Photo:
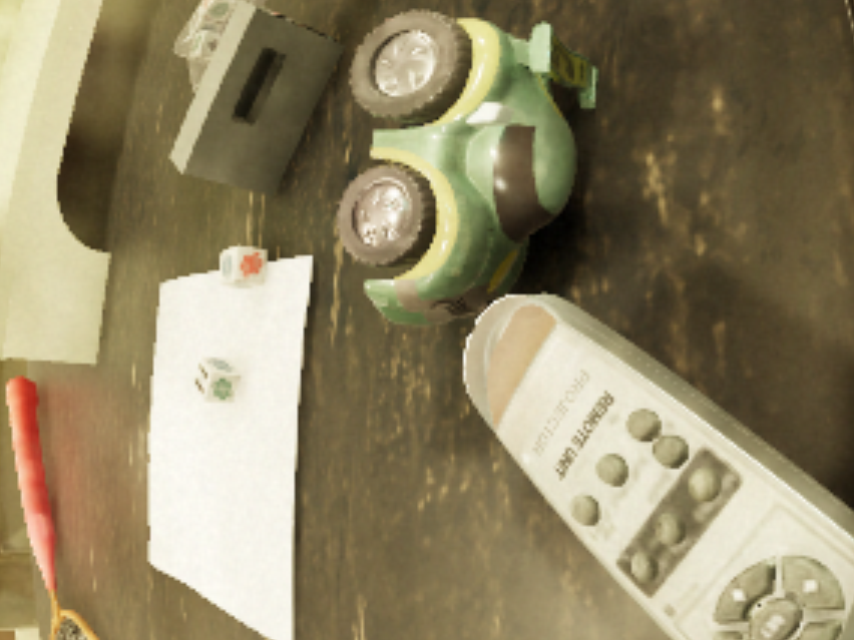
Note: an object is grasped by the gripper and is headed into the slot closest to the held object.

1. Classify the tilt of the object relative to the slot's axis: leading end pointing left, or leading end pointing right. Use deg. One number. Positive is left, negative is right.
4.5
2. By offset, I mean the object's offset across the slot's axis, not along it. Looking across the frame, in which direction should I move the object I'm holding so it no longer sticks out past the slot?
To the right.
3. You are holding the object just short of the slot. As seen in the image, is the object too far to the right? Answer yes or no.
No
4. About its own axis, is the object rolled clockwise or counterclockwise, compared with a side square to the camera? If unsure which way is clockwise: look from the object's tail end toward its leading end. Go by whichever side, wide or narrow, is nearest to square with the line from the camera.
Counterclockwise
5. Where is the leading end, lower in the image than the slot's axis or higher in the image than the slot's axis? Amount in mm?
1 mm lower
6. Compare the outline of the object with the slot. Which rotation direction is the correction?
Clockwise
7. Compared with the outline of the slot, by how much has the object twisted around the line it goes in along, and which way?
Anticlockwise, 9.5°.
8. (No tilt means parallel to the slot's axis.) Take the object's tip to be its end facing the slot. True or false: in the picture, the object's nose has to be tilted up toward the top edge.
False
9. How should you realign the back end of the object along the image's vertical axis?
Tilt it up
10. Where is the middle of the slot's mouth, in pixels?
(258, 87)
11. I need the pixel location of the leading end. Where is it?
(485, 328)
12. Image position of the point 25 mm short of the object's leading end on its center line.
(558, 392)
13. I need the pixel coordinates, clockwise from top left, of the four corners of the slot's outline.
(263, 45), (288, 55), (254, 127), (229, 119)
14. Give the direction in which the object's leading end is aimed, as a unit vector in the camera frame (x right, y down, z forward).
[-0.70, -0.61, 0.37]
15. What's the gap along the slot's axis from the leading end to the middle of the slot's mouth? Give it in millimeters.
Can't tell exactly from this far: probably 162 to 196 mm. A closer look would help.
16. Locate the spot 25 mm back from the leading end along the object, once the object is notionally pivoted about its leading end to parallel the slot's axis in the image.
(552, 388)
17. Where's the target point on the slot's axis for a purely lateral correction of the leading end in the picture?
(525, 302)
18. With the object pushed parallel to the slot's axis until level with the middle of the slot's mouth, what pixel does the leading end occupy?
(233, 100)
